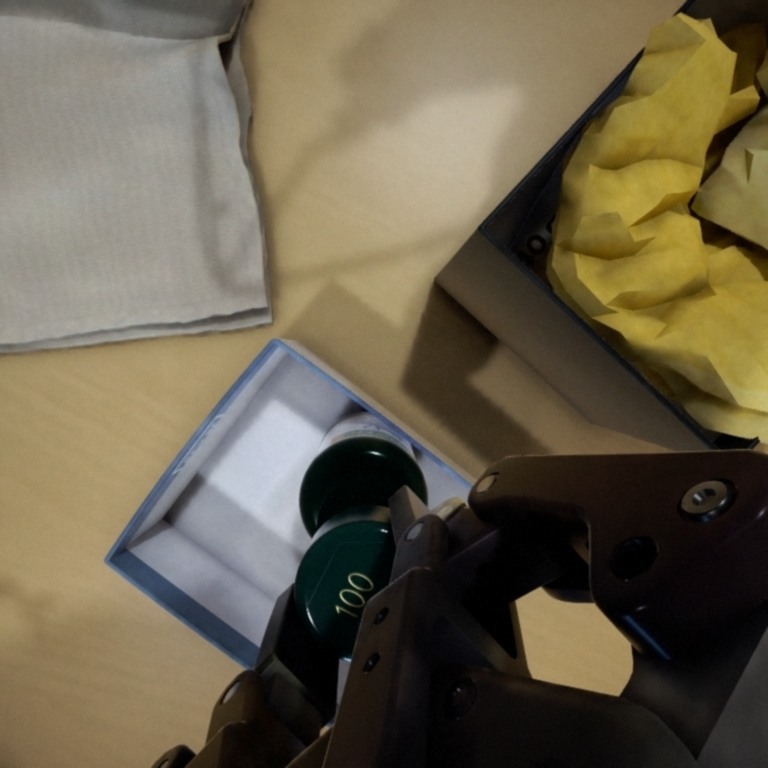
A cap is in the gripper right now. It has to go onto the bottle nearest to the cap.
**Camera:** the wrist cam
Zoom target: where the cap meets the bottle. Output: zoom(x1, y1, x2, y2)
zoom(290, 450, 530, 690)
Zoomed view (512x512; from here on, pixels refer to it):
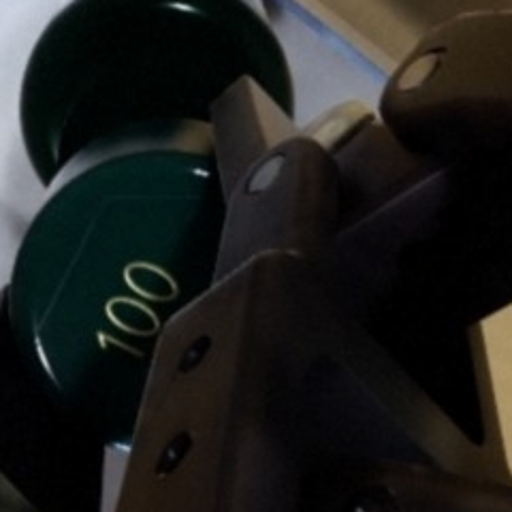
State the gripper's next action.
Swing the cap's back end 3 deg right, pivoting on its leading end. Shift the cap 2.4 mm left and 7.6 mm to the near side. Then push it straight on.
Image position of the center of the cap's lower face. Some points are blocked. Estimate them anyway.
[169, 252]
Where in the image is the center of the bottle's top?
[155, 160]
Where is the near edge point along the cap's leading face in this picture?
[173, 116]
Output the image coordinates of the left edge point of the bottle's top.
[56, 159]
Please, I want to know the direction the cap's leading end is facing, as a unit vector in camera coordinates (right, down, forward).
[0.02, -0.04, 1.00]
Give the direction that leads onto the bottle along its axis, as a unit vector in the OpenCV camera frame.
[-0.03, -0.07, 1.00]
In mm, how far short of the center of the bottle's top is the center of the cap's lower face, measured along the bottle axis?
16.3 mm
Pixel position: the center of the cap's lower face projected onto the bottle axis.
[153, 200]
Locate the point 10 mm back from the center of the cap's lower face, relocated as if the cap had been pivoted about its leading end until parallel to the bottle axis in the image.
[169, 286]
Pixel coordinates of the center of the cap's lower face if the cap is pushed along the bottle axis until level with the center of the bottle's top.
[170, 207]
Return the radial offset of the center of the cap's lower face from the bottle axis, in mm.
8.0
